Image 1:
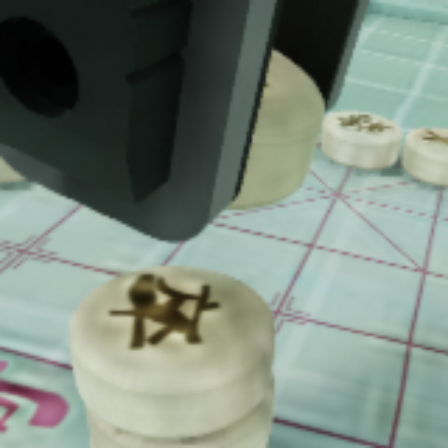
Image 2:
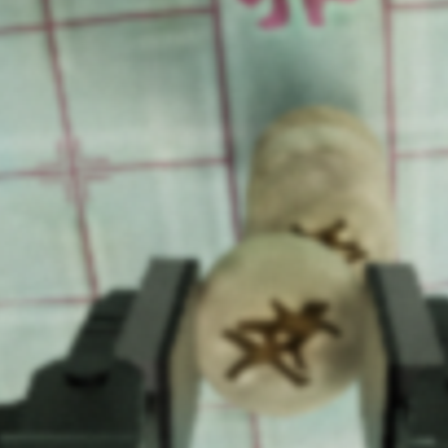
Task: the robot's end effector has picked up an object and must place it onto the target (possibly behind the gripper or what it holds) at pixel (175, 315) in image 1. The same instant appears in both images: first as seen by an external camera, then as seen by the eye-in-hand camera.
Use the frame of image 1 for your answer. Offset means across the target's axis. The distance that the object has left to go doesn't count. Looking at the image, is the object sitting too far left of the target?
No
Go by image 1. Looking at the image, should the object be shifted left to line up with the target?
Yes
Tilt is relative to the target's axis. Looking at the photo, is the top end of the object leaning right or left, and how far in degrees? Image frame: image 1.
Right, 9°
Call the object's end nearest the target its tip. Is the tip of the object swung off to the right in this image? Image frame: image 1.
No.
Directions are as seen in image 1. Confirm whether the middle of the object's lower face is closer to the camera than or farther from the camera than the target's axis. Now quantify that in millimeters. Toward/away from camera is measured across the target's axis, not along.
farther, 4.9 mm
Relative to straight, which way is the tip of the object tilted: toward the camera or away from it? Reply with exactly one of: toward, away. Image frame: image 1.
away
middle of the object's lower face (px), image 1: (197, 150)
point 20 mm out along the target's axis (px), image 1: (168, 165)
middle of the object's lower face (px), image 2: (281, 312)
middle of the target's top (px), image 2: (320, 247)
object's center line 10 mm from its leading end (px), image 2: (280, 340)
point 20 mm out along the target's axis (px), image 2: (320, 316)
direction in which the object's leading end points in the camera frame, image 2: [-0.01, -0.28, 0.96]
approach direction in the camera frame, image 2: [0.01, -0.46, 0.89]
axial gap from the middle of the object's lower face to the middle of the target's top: 19.7 mm
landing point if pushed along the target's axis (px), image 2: (284, 244)
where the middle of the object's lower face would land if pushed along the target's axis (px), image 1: (199, 292)
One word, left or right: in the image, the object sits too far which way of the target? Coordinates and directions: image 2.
left
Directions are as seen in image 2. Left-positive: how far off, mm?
5.8 mm
